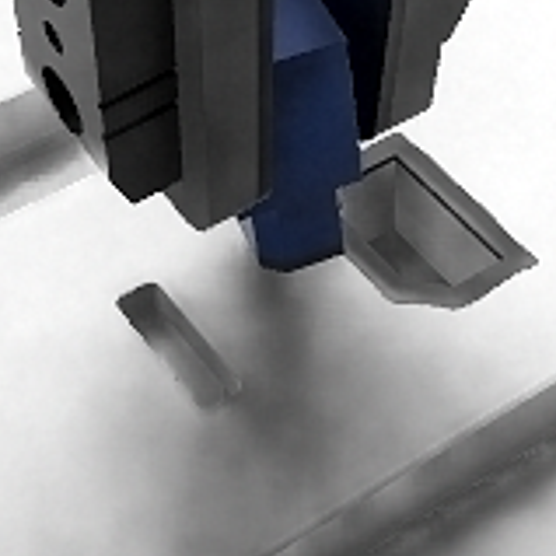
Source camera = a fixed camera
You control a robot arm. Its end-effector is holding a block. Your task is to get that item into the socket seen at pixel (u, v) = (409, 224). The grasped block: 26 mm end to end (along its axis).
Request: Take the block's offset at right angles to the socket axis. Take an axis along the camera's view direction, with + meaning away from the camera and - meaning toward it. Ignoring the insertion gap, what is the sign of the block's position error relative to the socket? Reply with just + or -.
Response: -
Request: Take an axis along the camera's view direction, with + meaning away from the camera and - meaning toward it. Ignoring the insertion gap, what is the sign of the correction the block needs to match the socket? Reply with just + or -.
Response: +
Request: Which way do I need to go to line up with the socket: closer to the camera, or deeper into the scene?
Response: Deeper into the scene.
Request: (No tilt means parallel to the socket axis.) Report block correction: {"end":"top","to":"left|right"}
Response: {"end":"top","to":"right"}
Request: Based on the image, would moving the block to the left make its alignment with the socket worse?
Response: Yes
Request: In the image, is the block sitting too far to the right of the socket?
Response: No
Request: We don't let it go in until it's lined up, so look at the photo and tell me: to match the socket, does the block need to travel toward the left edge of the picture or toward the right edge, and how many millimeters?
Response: Toward the right edge, 13.1 mm
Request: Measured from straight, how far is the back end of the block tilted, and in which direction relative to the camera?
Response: 4°, away from the camera
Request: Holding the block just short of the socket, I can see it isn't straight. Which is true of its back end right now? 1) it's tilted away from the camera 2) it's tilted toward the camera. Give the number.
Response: 1
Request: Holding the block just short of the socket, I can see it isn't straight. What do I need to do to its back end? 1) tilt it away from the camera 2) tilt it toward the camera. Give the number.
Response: 2
